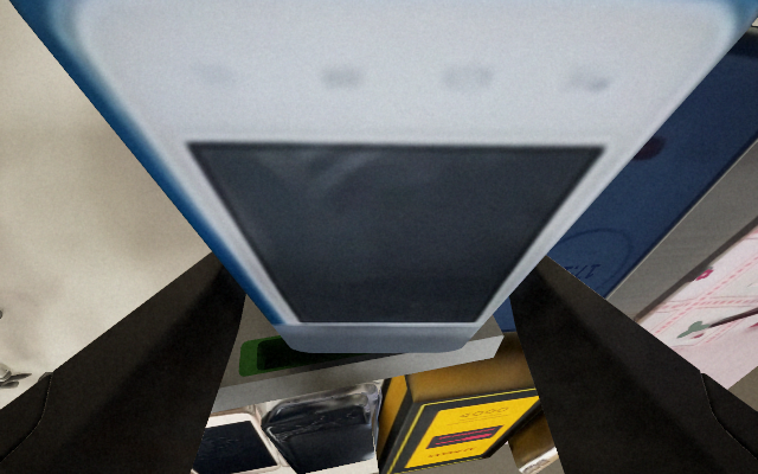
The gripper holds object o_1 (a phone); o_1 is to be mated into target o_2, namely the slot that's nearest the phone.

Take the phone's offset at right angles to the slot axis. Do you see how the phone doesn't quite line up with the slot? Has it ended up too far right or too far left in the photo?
It's ended up too far right.
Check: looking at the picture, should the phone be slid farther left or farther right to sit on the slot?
Farther left
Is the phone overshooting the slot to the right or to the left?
right
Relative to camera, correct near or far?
Far
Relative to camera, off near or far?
Near
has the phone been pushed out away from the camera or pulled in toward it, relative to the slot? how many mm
pulled in toward the camera, 1 mm
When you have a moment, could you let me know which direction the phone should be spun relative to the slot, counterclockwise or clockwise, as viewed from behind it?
Counterclockwise
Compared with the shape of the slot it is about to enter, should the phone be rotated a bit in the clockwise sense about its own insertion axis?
No
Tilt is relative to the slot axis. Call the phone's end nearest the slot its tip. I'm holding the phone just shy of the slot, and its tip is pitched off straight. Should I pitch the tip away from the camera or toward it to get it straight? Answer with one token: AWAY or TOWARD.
TOWARD
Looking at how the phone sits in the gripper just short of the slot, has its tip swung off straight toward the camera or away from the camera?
Its tip has swung 15° away from the camera.
